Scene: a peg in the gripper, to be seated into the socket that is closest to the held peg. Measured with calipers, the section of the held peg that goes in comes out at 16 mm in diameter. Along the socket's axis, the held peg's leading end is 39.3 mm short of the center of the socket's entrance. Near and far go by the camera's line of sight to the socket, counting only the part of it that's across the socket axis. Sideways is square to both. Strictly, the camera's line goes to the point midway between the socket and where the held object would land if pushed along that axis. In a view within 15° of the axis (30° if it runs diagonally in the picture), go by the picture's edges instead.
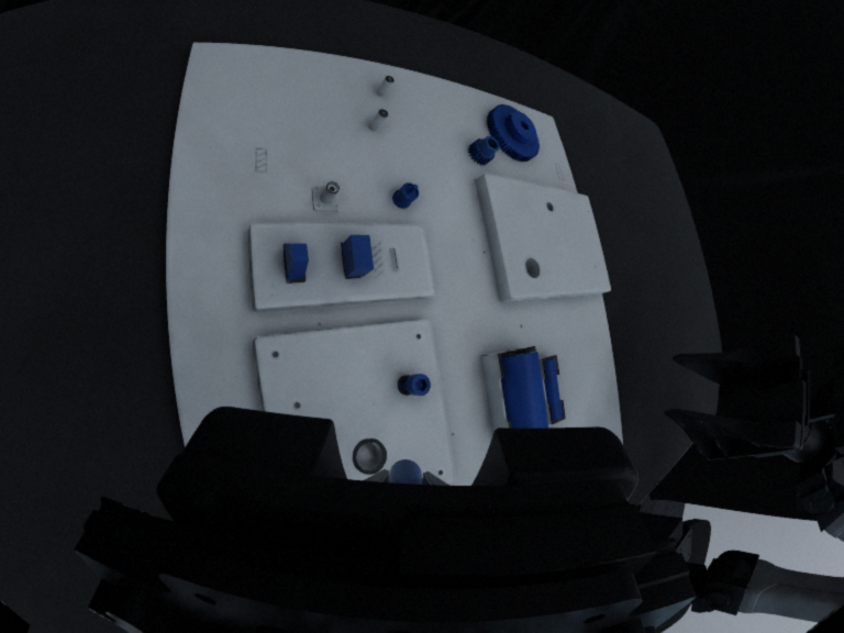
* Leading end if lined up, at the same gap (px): [399, 469]
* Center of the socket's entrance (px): [370, 456]

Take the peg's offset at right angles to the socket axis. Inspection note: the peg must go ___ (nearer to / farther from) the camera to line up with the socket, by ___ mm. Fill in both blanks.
Nearer to, 4.1 mm

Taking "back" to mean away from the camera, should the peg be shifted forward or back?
forward

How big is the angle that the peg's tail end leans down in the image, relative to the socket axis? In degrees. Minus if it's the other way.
16

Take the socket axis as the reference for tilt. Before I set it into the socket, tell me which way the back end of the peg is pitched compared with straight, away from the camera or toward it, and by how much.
Toward the camera by 23°
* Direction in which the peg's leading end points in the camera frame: [-0.04, 0.11, 0.99]
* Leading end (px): [405, 474]
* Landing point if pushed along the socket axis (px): [375, 461]
